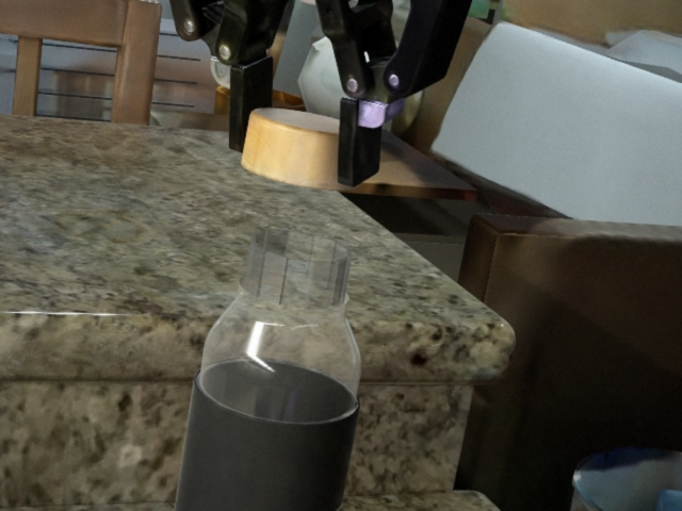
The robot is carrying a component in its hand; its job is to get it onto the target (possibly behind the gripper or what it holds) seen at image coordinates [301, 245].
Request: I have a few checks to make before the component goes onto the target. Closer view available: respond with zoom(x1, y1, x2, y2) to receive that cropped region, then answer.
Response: zoom(200, 120, 400, 320)
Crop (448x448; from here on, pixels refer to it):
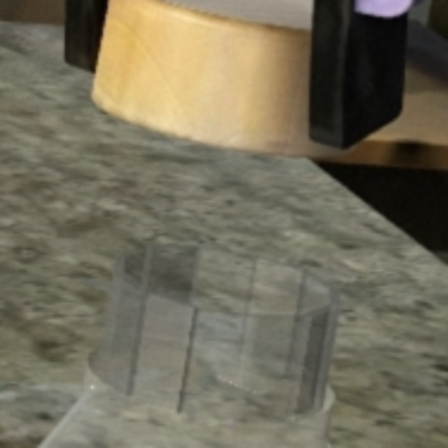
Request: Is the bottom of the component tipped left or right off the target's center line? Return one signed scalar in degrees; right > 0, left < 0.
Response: -2
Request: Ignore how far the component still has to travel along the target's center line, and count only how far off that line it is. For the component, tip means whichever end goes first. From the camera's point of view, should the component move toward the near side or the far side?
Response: Toward the near side.
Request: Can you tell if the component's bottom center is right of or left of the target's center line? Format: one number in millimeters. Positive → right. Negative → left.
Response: -5.4
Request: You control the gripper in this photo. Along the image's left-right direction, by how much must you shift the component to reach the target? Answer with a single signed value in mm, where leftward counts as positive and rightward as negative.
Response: -5.4 mm
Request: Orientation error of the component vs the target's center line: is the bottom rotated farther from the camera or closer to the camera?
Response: Closer
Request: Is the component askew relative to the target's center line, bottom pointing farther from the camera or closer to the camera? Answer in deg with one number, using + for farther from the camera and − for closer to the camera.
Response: -3
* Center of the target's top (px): [227, 280]
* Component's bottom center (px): [223, 123]
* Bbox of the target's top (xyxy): [113, 244, 341, 318]
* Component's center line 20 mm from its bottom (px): [244, 18]
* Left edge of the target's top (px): [111, 261]
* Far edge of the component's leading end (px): [227, 100]
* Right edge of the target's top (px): [343, 299]
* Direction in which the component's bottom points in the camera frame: [-0.19, 0.95, 0.23]
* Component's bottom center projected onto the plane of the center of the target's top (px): [200, 265]
